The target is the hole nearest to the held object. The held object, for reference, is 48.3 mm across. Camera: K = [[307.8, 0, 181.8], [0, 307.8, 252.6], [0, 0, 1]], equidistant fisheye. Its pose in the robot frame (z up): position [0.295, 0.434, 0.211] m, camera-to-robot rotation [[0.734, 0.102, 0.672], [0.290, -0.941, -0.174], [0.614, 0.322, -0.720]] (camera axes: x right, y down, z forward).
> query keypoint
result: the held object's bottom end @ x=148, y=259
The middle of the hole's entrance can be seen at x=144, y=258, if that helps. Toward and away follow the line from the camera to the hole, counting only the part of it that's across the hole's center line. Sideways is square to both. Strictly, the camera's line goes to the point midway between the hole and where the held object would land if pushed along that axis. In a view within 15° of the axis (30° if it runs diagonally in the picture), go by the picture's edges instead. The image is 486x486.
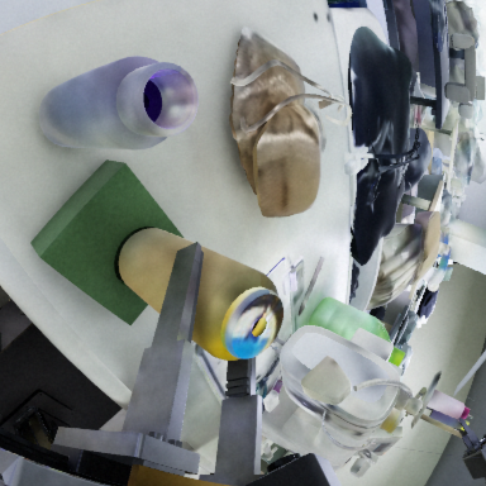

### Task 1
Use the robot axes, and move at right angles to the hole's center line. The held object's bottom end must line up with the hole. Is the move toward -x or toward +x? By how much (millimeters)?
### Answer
0.3 mm -x
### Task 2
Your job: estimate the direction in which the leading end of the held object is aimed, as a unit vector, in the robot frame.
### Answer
[0.16, -0.07, -0.98]
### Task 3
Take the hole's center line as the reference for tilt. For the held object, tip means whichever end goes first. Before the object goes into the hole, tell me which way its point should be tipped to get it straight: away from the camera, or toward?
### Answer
Toward
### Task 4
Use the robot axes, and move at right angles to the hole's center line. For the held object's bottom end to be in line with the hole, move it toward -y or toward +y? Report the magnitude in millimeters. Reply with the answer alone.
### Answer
0.9 mm -y
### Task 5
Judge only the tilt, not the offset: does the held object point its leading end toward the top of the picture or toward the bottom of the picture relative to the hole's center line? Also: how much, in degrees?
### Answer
0 degrees
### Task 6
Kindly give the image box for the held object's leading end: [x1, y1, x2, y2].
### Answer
[118, 228, 175, 289]
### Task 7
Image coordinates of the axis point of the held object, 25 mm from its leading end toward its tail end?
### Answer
x=163, y=269
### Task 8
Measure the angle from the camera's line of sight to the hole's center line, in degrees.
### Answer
38
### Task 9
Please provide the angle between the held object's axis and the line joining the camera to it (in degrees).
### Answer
29
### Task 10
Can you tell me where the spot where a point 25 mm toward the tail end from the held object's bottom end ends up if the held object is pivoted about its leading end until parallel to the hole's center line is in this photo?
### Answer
x=168, y=272
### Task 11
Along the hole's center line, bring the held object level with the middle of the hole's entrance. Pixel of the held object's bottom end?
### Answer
x=144, y=257
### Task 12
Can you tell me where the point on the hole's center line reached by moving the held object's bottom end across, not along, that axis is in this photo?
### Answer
x=147, y=260
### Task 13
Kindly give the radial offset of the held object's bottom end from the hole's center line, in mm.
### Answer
0.9
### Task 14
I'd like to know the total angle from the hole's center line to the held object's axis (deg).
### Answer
10
